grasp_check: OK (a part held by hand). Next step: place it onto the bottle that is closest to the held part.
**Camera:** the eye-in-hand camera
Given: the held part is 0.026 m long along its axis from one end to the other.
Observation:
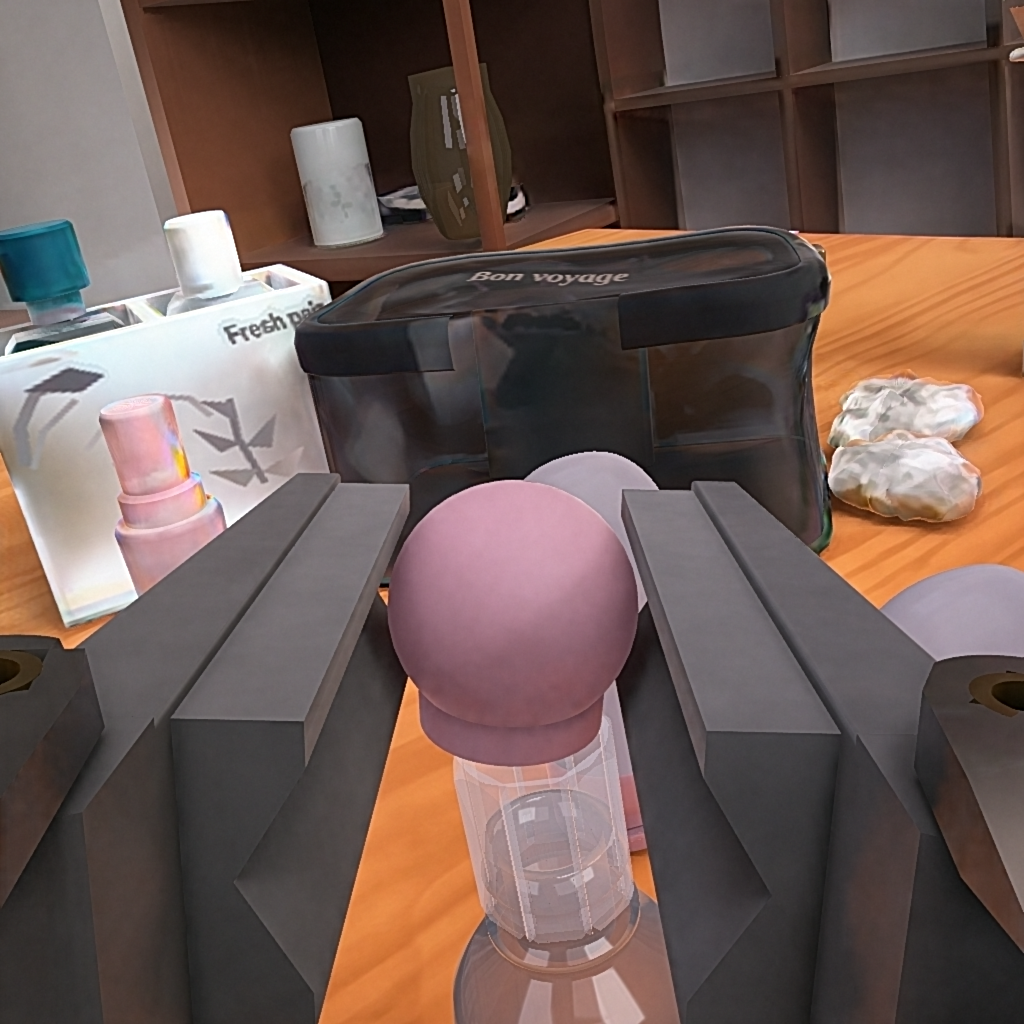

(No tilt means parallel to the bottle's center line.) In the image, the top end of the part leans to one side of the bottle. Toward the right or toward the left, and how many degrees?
Toward the right, 10.2°
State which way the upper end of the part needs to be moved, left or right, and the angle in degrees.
Left, 10.2 degrees
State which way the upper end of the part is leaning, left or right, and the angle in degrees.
Right, 10.2 degrees
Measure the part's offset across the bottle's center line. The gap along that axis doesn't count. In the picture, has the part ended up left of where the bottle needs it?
Yes
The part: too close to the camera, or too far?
Too close
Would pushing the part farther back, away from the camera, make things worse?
No
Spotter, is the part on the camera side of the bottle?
Yes
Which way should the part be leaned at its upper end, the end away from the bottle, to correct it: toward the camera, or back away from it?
Toward the camera
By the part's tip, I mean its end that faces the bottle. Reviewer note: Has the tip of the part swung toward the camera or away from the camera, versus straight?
The tip has swung 2.4° toward the camera.
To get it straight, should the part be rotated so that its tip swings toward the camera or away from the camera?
Away from the camera
